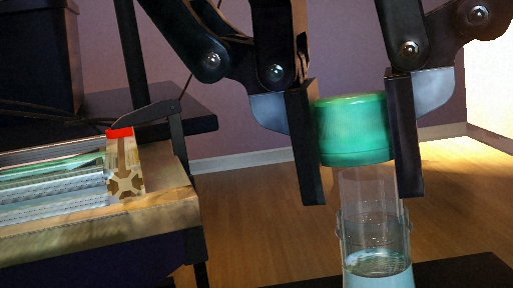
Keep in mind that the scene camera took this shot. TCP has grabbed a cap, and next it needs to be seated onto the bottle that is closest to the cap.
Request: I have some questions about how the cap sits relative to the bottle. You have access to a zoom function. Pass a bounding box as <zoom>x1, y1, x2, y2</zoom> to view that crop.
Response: <zoom>300, 80, 450, 230</zoom>
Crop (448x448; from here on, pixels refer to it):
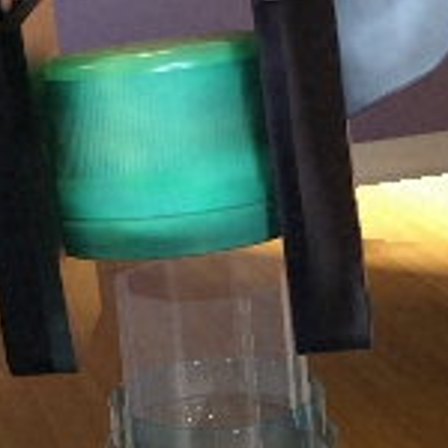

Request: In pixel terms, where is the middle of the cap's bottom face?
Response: (178, 237)

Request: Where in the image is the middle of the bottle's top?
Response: (204, 277)

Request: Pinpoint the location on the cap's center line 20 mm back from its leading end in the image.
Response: (156, 50)

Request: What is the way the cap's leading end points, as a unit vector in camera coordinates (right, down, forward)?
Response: [0.14, 0.98, 0.12]

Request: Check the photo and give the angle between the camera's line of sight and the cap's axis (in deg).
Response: 81°

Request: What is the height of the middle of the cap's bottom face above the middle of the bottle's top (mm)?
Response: 6 mm

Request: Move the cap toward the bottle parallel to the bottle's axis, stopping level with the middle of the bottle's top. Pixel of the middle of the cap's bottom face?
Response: (183, 286)

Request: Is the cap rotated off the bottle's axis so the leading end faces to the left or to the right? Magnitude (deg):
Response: Right, 1°

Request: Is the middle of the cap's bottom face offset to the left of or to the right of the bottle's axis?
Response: Left

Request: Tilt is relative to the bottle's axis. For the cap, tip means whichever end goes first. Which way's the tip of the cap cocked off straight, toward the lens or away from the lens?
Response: Toward

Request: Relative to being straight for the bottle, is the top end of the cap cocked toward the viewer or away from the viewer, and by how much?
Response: Away from the viewer, 6°

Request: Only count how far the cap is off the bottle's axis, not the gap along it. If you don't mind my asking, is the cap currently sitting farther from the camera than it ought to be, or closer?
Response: closer
